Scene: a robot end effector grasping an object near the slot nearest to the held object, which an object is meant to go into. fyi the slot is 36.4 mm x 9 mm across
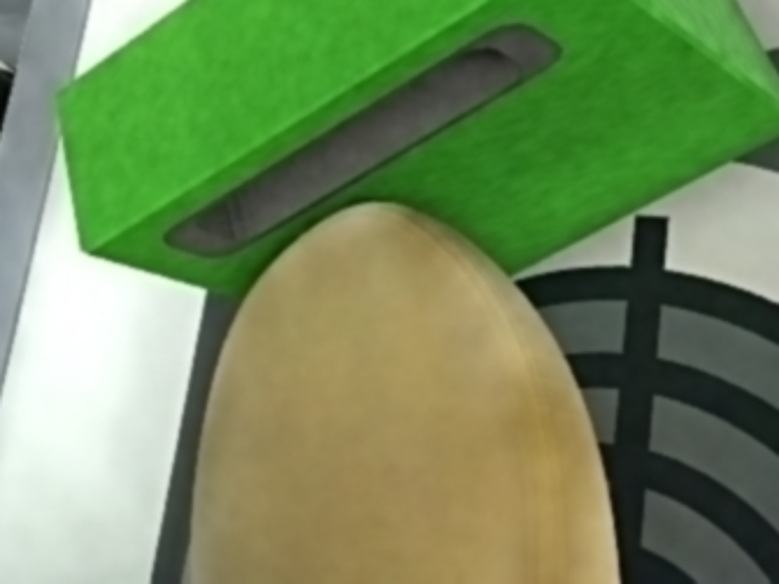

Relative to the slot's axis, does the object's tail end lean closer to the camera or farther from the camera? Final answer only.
Closer

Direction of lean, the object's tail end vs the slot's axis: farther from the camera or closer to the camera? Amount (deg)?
Closer, 9°

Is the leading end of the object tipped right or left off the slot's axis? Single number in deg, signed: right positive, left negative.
1

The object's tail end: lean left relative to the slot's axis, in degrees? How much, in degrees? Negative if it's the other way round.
1

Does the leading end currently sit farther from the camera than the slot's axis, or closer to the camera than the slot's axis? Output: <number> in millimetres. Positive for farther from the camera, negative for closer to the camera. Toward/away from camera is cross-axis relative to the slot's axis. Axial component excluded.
13.3

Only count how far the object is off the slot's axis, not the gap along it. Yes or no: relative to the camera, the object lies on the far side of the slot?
Yes

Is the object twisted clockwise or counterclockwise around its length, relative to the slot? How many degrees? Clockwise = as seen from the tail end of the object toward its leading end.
Counterclockwise, 7°

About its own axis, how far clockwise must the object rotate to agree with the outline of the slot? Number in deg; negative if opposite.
7

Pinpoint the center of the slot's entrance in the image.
(353, 150)

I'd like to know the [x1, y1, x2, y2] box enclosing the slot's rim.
[184, 41, 533, 244]

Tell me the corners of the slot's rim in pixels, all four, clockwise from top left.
(184, 225), (483, 41), (533, 71), (242, 244)

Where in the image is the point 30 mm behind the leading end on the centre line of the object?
(385, 525)

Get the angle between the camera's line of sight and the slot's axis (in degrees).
63°

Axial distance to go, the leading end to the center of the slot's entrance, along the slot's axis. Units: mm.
1.4 mm

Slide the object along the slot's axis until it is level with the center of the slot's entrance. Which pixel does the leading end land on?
(310, 226)
